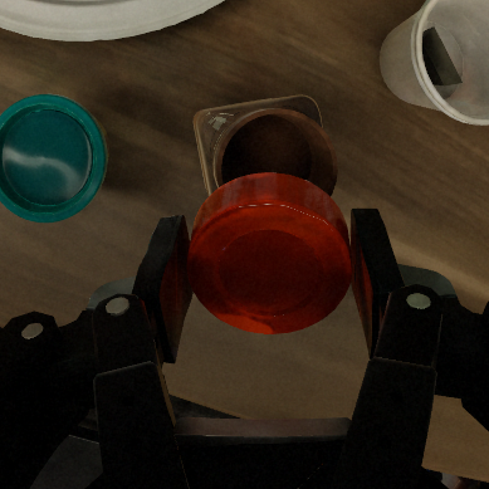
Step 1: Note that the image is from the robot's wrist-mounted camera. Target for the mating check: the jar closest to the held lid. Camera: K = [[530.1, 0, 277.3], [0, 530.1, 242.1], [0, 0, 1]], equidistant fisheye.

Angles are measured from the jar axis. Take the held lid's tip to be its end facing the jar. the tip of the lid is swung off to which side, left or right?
right
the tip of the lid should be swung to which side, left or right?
left
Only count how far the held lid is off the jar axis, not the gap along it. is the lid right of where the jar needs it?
no
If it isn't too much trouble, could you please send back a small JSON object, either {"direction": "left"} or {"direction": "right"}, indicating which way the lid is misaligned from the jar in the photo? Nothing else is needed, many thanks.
{"direction": "left"}
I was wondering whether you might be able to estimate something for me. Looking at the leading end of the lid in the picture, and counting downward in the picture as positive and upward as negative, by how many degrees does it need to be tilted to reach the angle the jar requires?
+18.3°
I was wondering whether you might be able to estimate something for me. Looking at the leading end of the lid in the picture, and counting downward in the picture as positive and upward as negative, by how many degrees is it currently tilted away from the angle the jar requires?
-18.3°
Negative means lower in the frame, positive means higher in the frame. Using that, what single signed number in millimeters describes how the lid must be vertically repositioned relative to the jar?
+18.9 mm
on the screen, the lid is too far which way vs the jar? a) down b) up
a
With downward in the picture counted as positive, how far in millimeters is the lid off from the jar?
+18.9 mm
